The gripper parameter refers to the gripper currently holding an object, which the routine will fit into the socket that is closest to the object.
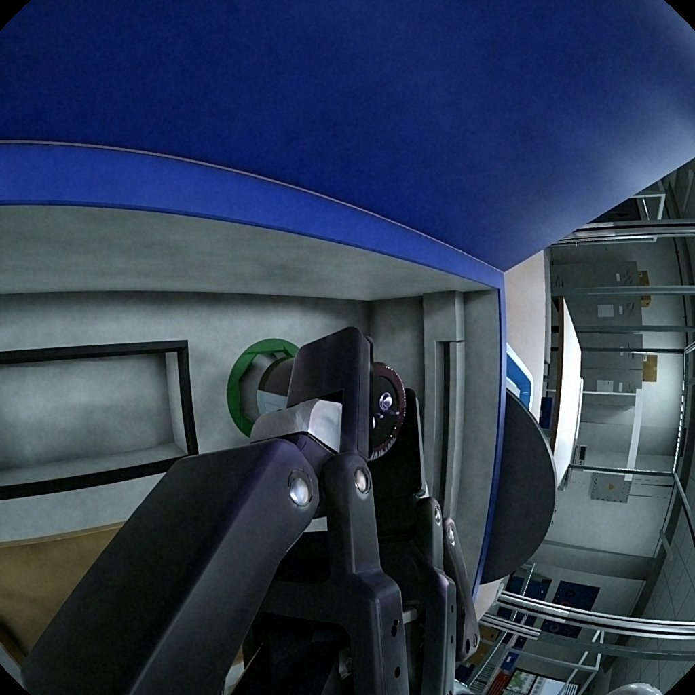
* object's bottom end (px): [287, 393]
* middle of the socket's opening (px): [274, 391]
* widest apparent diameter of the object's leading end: 75 px
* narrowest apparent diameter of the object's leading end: 61 px
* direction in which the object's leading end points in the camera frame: [-0.72, -0.02, 0.70]
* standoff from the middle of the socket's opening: 6.9 mm
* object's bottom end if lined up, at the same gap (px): [284, 393]
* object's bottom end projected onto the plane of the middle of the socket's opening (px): [278, 391]

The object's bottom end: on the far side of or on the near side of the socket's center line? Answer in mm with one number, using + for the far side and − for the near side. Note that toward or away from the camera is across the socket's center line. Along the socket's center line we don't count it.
1.8
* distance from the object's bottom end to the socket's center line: 1.9 mm
